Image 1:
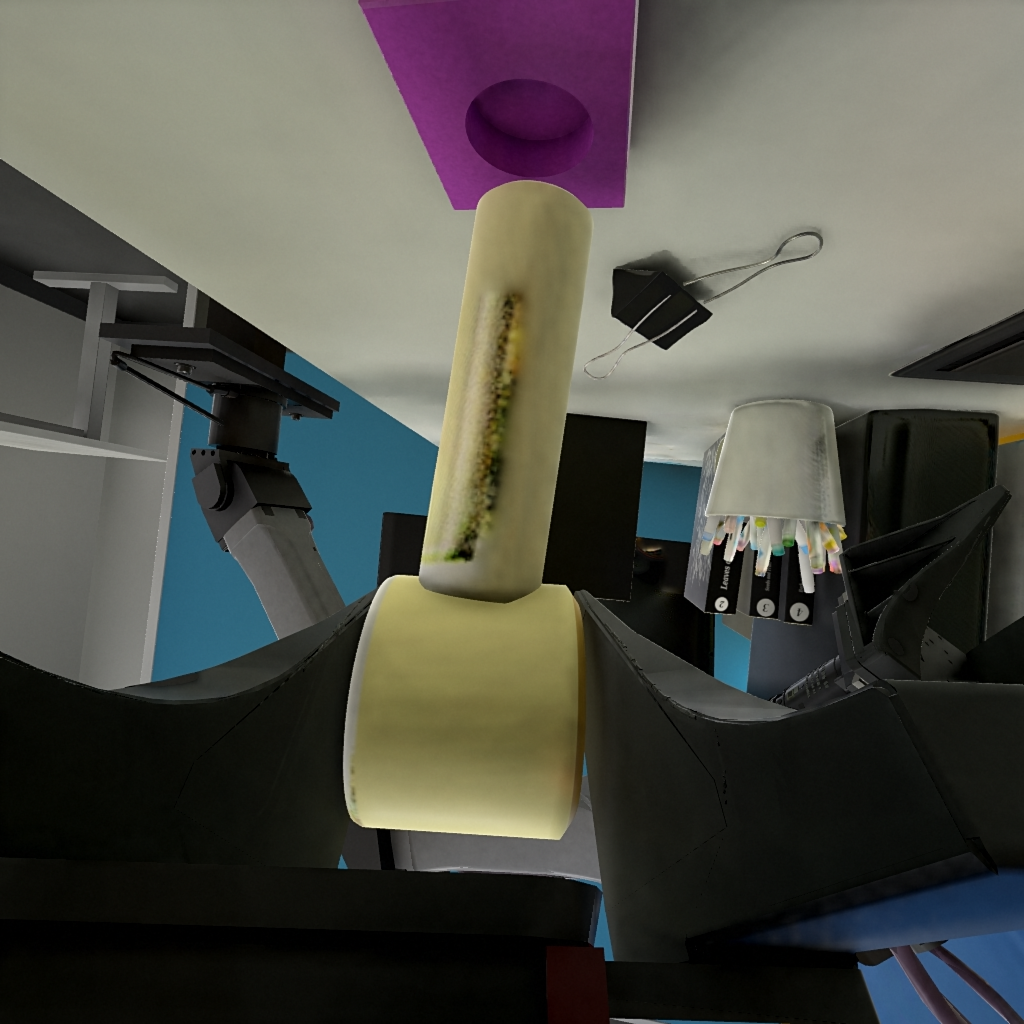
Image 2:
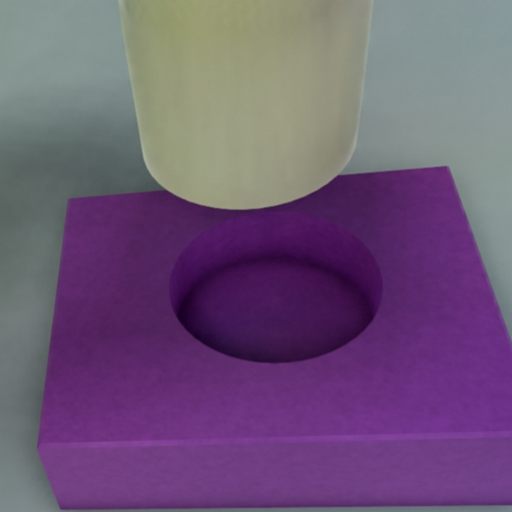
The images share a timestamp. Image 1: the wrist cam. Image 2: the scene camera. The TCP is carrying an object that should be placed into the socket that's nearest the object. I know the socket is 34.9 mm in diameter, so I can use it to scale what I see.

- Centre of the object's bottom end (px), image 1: (533, 212)
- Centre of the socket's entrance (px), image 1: (529, 134)
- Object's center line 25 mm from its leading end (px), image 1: (523, 306)
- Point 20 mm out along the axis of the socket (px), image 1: (521, 205)
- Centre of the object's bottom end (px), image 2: (246, 152)
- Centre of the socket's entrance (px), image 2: (272, 281)
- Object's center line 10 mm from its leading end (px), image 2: (245, 95)
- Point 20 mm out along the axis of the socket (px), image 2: (273, 190)
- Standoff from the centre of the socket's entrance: 24 mm
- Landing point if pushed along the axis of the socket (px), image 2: (248, 265)
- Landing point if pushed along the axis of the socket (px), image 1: (542, 122)

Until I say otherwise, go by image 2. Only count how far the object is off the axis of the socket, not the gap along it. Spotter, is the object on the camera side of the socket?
No

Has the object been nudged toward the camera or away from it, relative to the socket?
Away from it

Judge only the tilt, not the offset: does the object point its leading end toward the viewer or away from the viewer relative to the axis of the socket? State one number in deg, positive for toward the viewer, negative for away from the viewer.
0

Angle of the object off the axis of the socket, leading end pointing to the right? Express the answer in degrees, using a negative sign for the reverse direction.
0
